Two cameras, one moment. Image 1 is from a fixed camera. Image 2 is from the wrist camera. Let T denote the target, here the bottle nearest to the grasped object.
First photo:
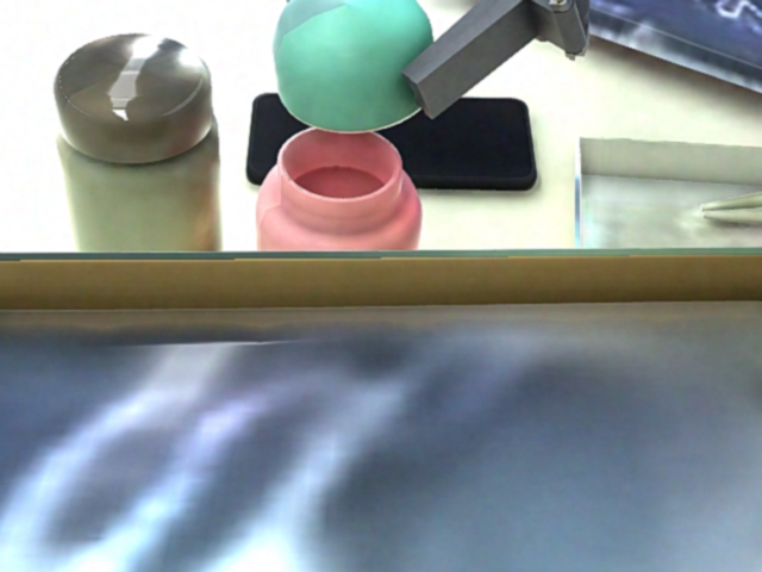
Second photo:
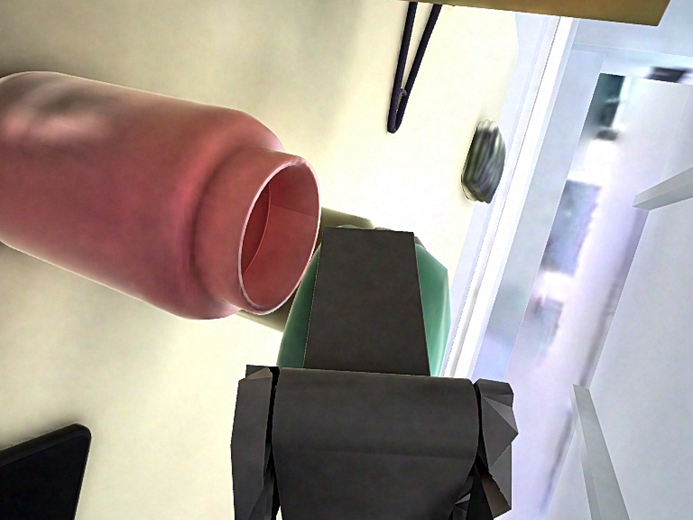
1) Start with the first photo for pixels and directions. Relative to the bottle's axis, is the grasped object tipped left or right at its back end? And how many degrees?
left, 8°

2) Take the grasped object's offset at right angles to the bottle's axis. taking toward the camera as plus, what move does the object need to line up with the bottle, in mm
+25.9 mm

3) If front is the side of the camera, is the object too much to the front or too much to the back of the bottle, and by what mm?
Too much to the back, 25.9 mm.

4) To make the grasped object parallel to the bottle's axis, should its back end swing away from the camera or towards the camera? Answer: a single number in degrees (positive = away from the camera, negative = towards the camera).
2
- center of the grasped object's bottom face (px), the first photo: (357, 82)
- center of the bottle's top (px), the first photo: (339, 162)
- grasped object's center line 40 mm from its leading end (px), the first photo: (347, 5)
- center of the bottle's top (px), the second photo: (283, 237)
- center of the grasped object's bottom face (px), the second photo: (317, 333)
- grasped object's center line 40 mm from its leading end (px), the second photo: (439, 369)
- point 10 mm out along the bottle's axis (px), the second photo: (308, 245)
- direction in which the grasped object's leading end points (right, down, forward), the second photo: [-0.94, -0.24, 0.23]
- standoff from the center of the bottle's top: 24.5 mm
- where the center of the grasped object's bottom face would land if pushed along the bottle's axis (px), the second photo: (254, 310)
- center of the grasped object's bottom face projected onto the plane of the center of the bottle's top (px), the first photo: (356, 128)
